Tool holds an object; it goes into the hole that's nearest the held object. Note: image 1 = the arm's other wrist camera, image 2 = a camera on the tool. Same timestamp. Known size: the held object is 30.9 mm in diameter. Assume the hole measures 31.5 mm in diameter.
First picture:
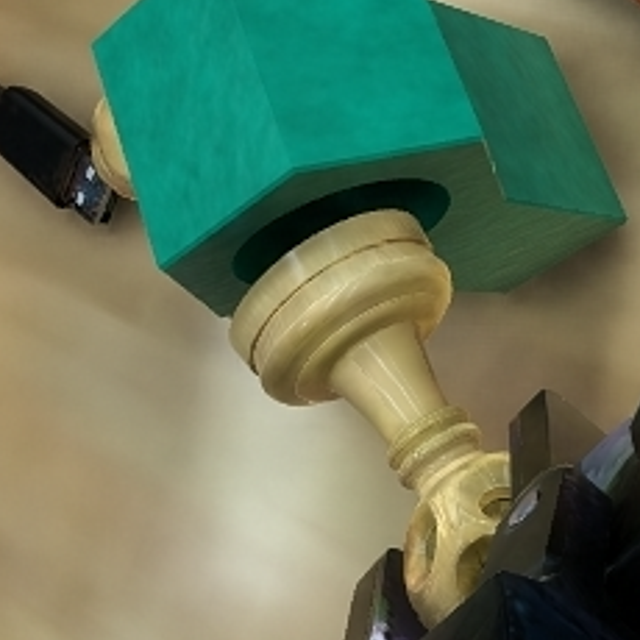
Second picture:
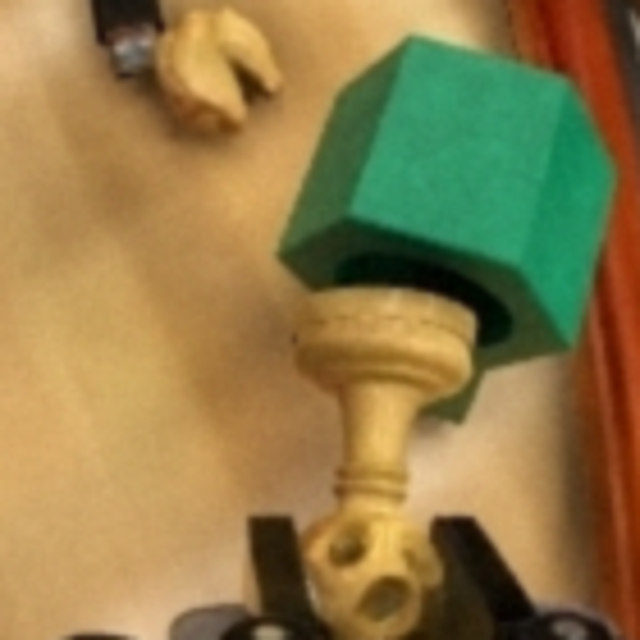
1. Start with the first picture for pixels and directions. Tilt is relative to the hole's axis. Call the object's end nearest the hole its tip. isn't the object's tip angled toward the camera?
no
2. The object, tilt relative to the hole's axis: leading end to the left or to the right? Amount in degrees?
left, 14 degrees
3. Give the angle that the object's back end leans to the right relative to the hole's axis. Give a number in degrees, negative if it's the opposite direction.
14
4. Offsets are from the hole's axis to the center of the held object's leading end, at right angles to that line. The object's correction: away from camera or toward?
Toward the camera.
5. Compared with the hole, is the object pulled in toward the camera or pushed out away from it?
Pushed out
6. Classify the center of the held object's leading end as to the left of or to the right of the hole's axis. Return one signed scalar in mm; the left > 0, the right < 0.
4
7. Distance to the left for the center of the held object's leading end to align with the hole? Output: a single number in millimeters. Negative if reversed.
-4
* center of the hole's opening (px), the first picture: (341, 236)
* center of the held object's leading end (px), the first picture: (326, 286)
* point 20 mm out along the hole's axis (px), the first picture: (390, 370)
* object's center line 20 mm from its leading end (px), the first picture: (405, 401)
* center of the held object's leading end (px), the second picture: (383, 320)
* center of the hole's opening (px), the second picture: (422, 302)
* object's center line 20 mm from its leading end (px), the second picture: (376, 438)
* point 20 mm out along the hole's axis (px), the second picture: (386, 412)
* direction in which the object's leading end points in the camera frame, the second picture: [0.11, -0.97, 0.20]
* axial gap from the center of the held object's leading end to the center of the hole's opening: 5 mm
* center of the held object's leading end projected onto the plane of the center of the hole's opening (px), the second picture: (392, 293)
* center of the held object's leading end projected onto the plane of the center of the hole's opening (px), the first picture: (315, 253)
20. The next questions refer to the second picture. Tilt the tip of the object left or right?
Right
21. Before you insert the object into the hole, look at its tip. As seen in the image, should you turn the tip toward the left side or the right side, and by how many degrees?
The right side, 15 degrees
